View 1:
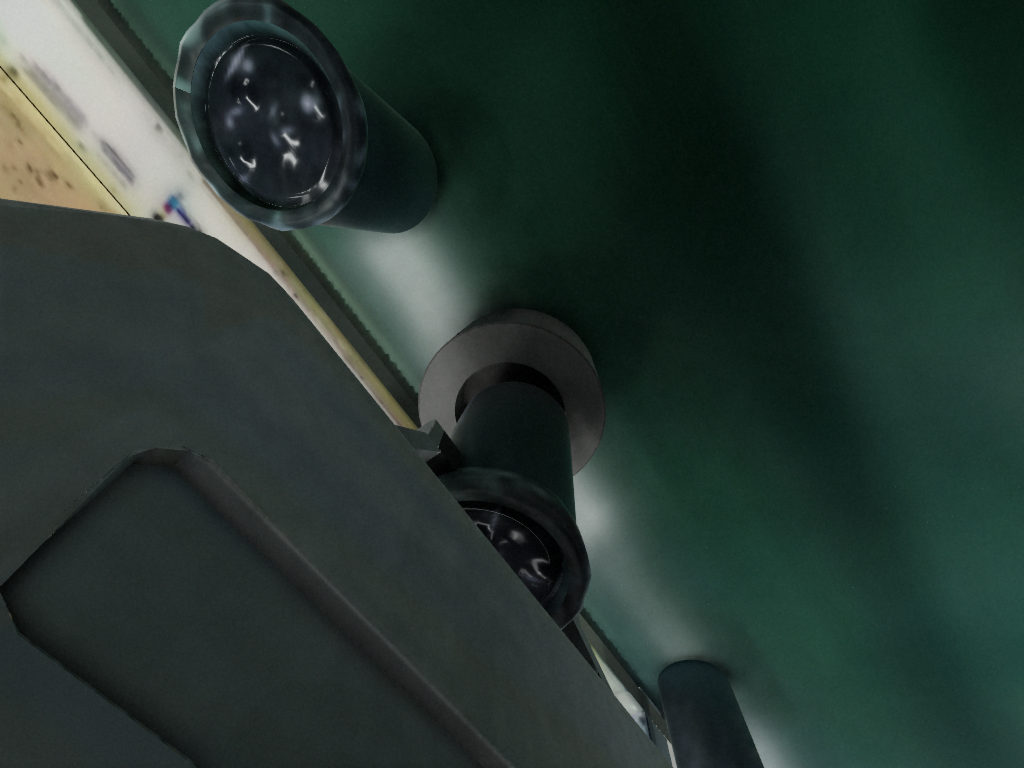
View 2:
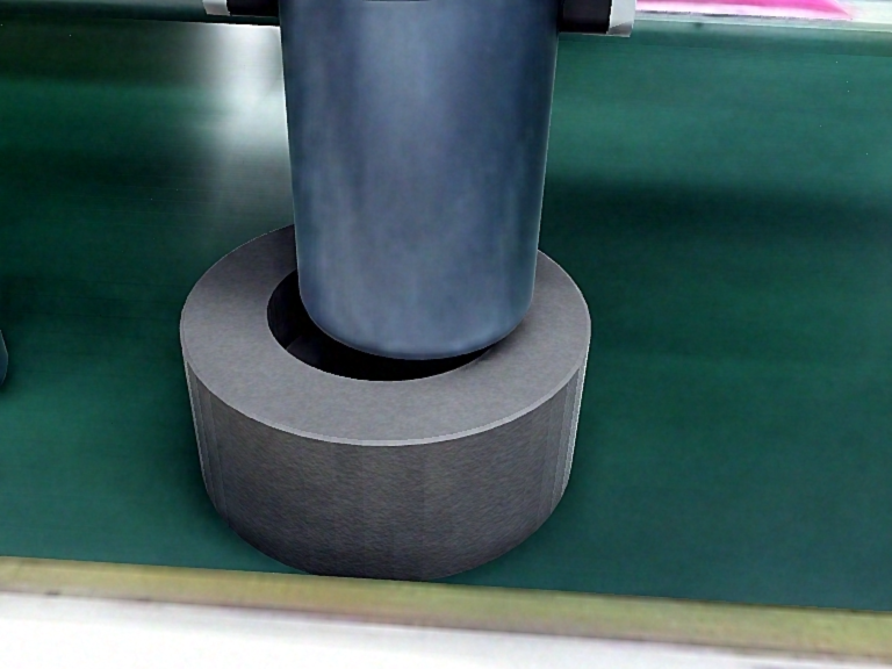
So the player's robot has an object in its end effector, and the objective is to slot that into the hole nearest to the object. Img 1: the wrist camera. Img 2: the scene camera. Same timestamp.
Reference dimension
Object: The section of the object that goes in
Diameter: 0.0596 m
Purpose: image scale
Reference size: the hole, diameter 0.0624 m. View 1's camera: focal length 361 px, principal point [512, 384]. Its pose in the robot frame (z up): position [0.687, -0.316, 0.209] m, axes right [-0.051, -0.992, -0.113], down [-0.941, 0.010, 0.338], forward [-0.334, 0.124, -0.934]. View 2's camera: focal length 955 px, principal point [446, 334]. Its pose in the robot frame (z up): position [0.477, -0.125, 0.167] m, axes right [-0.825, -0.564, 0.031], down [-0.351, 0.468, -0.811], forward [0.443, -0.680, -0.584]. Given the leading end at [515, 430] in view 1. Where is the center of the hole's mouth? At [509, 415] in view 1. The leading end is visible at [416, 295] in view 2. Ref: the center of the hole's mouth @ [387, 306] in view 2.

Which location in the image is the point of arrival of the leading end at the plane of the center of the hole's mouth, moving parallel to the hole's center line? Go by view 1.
[516, 426]

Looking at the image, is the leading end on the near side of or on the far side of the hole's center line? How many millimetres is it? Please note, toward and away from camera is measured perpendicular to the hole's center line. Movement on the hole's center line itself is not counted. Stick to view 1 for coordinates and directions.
5.5 mm to the far side

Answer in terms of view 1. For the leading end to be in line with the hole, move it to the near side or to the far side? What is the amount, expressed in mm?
5.5 mm to the near side

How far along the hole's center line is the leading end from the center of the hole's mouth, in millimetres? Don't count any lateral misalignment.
4.4 mm

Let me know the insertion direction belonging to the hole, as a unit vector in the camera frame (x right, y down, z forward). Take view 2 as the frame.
[-0.03, 0.81, 0.58]

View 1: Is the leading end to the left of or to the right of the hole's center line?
right

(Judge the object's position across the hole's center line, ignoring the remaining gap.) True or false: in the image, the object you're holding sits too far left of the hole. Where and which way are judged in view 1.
False

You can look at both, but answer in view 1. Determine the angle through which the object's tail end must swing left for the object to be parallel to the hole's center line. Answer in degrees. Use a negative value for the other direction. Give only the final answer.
0

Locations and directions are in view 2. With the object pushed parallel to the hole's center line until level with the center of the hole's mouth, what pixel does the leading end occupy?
[416, 309]

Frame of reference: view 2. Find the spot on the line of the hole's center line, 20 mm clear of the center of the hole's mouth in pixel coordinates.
[387, 240]

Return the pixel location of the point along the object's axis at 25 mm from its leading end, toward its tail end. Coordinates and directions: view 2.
[417, 209]

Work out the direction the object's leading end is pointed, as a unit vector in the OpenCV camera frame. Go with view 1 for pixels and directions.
[0.12, -0.34, 0.93]

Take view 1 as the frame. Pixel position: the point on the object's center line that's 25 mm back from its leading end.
[509, 453]

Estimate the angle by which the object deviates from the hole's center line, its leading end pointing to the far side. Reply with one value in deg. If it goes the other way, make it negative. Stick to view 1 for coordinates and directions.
0
